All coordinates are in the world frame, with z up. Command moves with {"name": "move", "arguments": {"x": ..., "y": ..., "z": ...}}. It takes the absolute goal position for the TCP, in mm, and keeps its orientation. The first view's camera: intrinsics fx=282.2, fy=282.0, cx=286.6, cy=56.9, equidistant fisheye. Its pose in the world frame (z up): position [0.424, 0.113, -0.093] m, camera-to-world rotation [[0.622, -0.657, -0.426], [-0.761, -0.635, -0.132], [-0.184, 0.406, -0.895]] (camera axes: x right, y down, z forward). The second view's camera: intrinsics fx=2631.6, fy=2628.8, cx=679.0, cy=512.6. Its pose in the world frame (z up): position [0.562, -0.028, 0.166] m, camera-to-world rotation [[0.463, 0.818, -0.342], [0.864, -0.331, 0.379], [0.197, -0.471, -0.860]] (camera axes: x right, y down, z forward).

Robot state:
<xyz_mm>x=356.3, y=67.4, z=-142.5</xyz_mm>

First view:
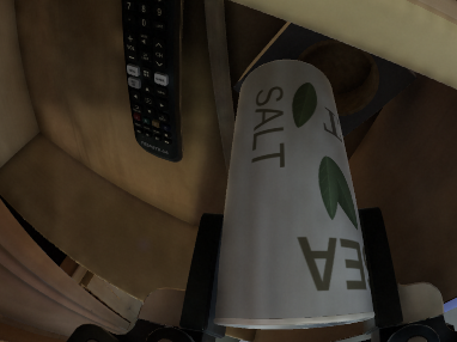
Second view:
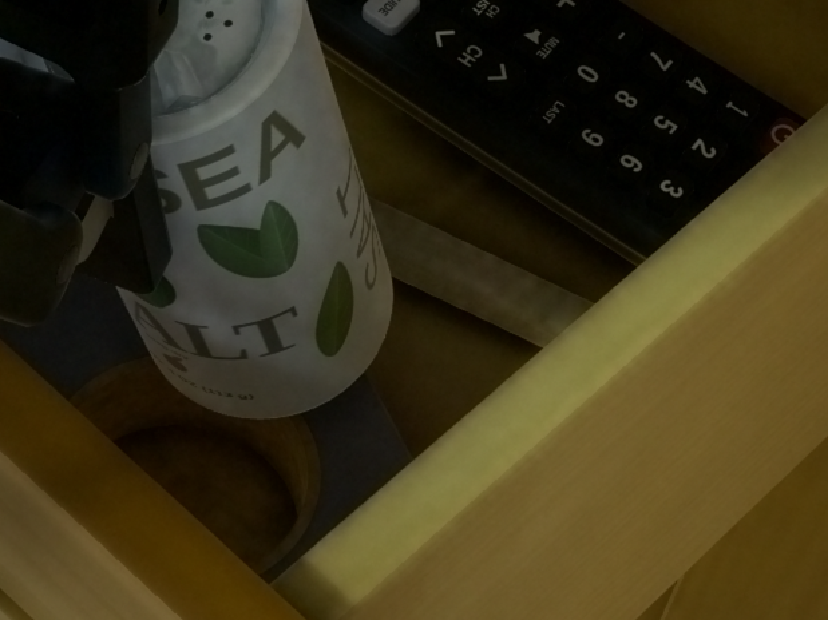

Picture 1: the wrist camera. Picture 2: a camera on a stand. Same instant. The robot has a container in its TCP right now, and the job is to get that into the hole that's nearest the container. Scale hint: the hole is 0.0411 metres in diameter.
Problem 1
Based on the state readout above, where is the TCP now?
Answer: x=356.3, y=67.4, z=-142.5
